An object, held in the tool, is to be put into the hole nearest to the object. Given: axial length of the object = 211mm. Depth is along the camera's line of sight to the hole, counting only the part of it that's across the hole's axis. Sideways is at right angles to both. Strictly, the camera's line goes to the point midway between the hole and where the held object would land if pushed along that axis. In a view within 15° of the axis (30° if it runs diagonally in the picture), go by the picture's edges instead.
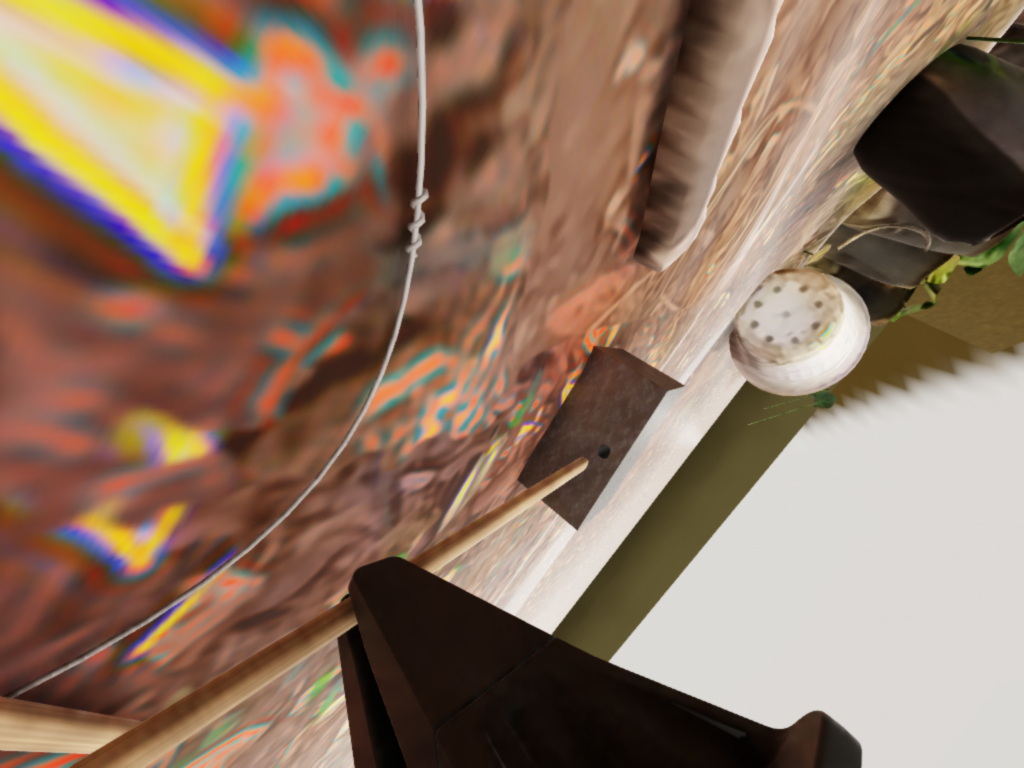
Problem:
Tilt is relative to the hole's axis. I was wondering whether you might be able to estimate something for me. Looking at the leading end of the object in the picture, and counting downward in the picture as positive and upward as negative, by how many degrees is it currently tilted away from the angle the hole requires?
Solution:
-2°
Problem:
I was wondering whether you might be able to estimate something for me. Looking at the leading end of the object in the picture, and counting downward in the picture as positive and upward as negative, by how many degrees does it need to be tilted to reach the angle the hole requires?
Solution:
+2°
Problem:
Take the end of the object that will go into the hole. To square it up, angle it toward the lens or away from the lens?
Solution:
Away from the lens
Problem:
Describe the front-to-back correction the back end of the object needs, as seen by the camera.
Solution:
Leaning toward the camera
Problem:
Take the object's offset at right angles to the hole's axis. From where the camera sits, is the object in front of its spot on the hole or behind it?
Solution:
behind
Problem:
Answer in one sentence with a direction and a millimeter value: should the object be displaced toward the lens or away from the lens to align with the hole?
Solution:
It should be displaced 6.3 mm toward the lens.
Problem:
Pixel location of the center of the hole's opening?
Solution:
[603, 451]
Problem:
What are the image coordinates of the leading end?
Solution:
[583, 462]
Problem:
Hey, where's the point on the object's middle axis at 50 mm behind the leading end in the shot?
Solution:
[524, 501]
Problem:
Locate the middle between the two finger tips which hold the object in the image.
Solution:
[368, 581]
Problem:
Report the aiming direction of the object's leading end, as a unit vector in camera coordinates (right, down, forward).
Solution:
[0.52, -0.09, 0.85]
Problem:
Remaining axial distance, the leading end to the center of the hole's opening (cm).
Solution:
0.99 cm
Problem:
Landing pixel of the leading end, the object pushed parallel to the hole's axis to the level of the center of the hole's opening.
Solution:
[592, 458]
